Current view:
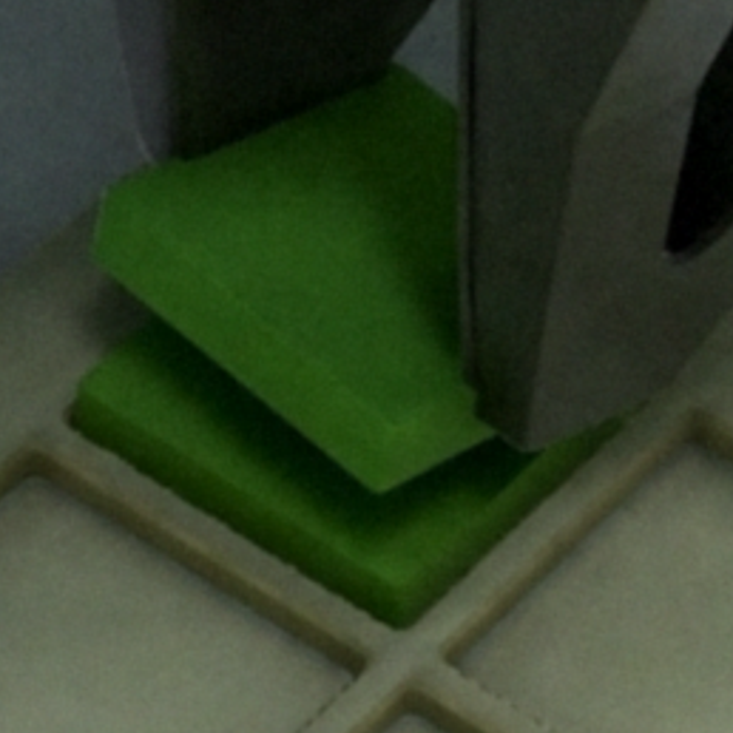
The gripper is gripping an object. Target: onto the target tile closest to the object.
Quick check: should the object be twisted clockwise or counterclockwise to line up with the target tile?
counterclockwise
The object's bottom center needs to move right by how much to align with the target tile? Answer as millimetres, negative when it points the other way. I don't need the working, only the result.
-0.5
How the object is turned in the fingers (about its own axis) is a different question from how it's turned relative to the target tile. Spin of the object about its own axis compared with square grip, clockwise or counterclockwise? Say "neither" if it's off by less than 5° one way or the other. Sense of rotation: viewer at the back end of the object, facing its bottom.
neither
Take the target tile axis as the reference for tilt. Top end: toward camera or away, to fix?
toward
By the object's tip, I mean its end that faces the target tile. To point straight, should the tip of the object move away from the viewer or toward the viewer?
away
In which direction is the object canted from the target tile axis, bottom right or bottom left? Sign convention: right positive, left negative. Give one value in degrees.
-8
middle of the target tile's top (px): [364, 367]
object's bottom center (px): [378, 303]
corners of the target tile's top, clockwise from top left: [69, 382], [330, 160], [651, 352], [400, 590]
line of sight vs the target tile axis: 43°
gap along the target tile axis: 6.4 mm
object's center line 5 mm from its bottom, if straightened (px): [383, 245]
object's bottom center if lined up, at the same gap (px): [370, 295]
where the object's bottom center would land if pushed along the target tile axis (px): [372, 374]
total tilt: 11°
